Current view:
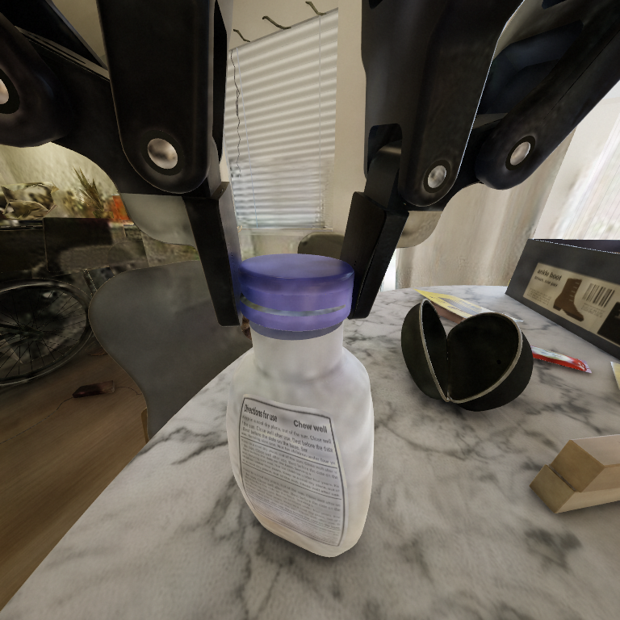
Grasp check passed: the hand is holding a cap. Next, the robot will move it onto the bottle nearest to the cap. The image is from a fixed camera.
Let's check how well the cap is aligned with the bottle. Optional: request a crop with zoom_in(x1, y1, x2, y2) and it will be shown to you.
zoom_in(200, 220, 400, 420)
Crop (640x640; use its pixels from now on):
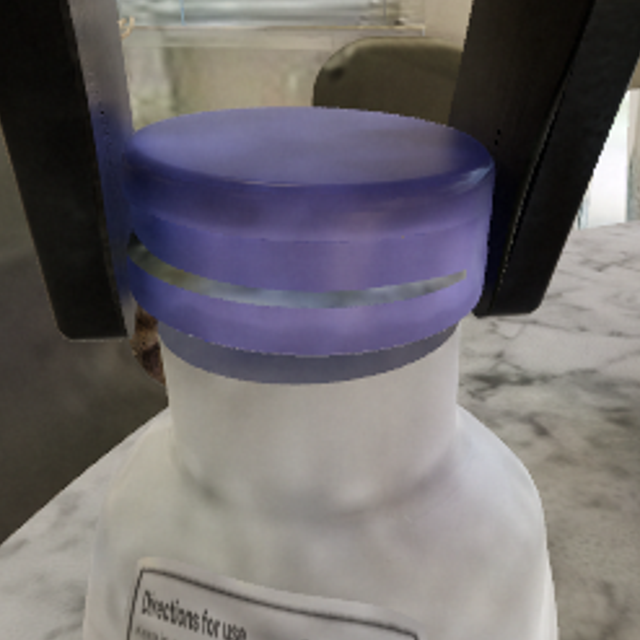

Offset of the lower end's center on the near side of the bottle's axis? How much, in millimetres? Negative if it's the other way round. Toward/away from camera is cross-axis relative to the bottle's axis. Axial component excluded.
0.0

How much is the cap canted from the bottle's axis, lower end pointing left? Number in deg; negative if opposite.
3

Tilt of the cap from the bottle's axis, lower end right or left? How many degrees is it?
Left, 3°

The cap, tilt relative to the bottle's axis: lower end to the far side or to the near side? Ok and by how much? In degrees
Far side, 1°

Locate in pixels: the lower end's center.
(307,269)

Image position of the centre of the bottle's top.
(309,303)

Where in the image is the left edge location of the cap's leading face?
(128,268)

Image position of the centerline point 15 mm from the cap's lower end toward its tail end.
(308,137)

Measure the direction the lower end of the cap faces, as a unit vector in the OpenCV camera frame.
[-0.04, 0.91, 0.42]

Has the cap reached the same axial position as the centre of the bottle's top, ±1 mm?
No

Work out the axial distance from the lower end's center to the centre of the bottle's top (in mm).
4.4 mm

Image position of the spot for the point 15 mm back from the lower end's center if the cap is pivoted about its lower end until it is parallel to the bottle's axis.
(301,137)

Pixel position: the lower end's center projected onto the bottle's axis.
(307,269)

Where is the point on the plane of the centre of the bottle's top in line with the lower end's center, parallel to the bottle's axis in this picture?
(309,303)

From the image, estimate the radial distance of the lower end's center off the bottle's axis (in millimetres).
0.0 mm
